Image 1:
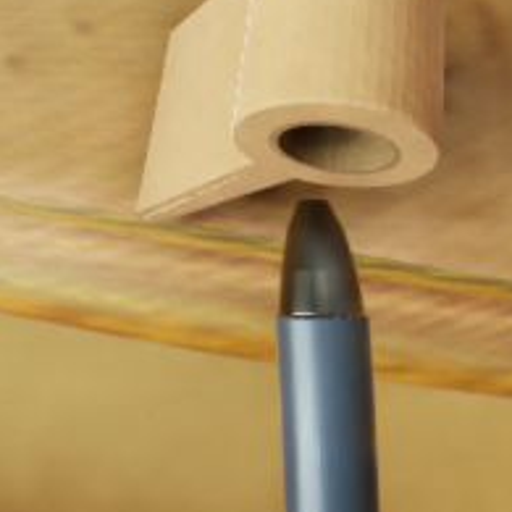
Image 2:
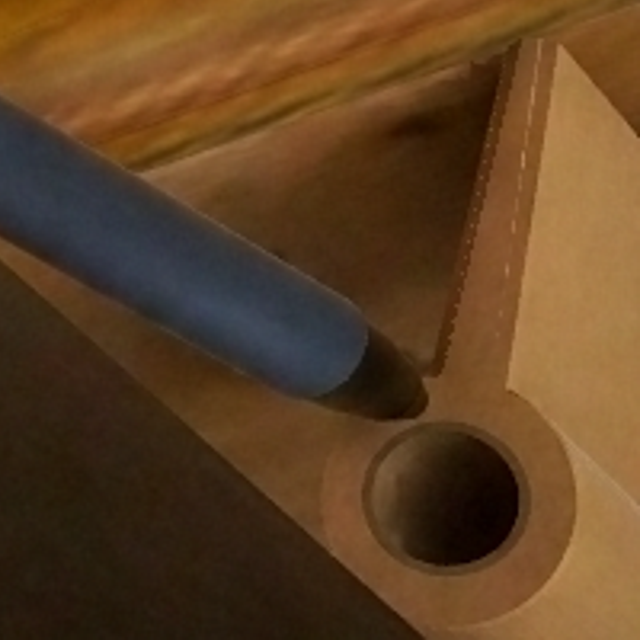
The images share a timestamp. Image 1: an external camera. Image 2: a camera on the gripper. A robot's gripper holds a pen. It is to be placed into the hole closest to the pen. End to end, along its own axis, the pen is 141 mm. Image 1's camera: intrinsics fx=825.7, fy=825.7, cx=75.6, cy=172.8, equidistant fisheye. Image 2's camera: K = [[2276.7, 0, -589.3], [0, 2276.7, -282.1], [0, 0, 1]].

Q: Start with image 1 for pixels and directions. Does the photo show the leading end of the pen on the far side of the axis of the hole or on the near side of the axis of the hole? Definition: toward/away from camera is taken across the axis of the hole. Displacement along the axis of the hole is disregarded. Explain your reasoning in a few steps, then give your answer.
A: Image 1: leading end at [311, 198], hole at [335, 149]
Image 2: leading end at [414, 402], hole at [444, 497]
Let g be the gap along the axis, d the offset away from image 1's camera, and s the offset to the right in image 1
s ≈ -1.8 mm
In image 1 it looks 5.4 mm out along the axis: 0.92 g + 0.38 d = 5.4
In image 2 it looks 6.2 mm out along the axis: 0.47 g + 0.81 d + 0.36 s = 6.2
Solving: g = 3.1 mm, d = 6.6 mm
=> far side
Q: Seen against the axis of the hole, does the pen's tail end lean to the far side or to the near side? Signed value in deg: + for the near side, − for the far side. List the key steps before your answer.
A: If it were straight, the pen would be seen about 71° from end-on
It's seen about 79° from end-on
Its tail end leans 79 - 71 = 8° to the far side, so its leading end points to the near side
=> -8
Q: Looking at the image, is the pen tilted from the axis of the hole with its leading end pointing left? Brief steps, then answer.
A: Leading end at [311, 198]
20 mm back along its center line: [326, 390]
If it were straight, that would be at [283, 387]
The difference has a component of 43.0 px right
At about 9.8 px/mm, that's 43.0 / 9.8 = 4.4 mm
Its tail end leans asin(4.4 / 20) = 13° that way, so its leading end points left
=> yes
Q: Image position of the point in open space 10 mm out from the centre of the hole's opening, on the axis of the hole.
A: [323, 246]
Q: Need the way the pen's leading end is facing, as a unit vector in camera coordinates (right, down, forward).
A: [-0.04, -0.97, 0.24]
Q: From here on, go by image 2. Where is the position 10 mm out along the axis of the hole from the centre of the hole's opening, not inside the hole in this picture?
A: [392, 453]
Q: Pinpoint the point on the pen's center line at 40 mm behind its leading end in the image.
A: [73, 207]
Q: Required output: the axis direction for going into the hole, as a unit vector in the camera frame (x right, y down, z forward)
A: [0.66, 0.53, 0.53]
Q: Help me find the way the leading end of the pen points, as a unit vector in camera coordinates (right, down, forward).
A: [0.81, 0.48, 0.34]
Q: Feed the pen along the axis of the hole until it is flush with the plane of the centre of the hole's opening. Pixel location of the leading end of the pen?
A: [429, 416]
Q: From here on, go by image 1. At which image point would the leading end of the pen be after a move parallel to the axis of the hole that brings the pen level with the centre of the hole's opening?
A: [314, 171]
